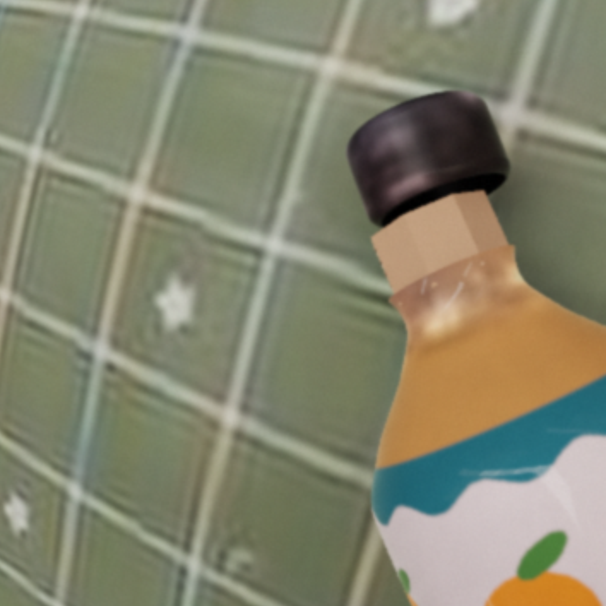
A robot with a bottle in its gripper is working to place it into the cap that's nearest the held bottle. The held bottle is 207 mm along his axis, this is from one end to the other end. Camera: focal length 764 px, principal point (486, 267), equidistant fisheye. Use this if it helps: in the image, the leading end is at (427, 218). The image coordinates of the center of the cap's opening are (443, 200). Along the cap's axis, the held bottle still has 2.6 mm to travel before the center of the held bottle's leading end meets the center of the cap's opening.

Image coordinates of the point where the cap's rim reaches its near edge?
(439, 185)

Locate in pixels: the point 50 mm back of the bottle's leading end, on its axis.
(533, 459)

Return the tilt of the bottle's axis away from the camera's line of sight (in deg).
78°

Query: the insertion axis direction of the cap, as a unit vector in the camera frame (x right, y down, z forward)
[-0.36, -0.93, 0.11]

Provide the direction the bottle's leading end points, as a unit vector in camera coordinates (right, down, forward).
[-0.40, -0.91, 0.12]

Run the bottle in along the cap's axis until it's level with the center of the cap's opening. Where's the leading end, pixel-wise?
(422, 206)

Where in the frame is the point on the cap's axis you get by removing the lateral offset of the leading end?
(448, 213)

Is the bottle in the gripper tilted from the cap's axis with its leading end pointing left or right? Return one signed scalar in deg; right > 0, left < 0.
-3

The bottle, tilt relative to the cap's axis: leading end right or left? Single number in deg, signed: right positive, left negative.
-3

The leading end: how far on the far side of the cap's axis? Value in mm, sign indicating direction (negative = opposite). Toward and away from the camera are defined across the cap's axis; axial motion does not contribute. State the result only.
-2
